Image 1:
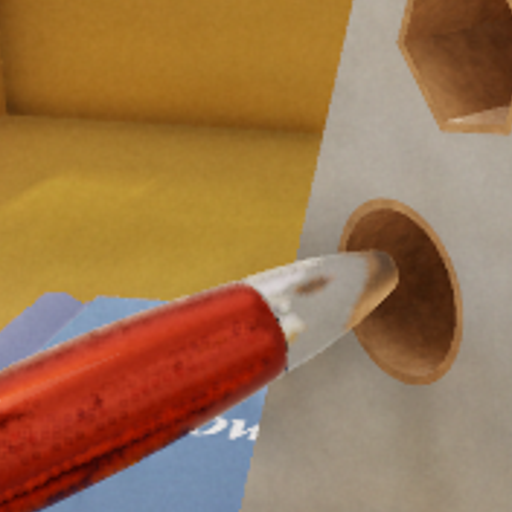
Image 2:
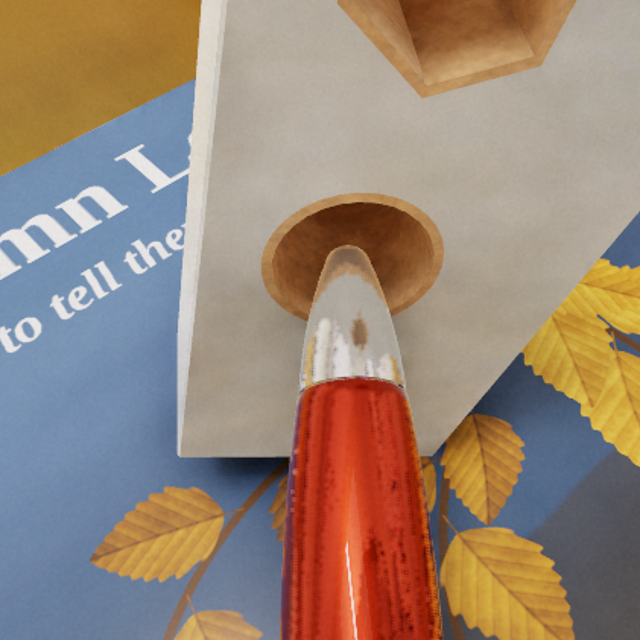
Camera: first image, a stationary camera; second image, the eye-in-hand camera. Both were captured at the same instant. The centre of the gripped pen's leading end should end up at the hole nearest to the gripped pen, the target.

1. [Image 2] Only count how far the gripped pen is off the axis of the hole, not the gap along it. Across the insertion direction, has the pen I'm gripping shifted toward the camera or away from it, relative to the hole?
It has shifted toward the camera.
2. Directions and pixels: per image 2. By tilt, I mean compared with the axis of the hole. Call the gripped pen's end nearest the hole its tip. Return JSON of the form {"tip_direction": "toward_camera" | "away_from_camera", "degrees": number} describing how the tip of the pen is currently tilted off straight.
{"tip_direction": "toward_camera", "degrees": 11}
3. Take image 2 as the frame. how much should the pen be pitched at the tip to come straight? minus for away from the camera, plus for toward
-11°
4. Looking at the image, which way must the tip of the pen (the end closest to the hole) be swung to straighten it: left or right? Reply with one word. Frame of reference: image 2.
left
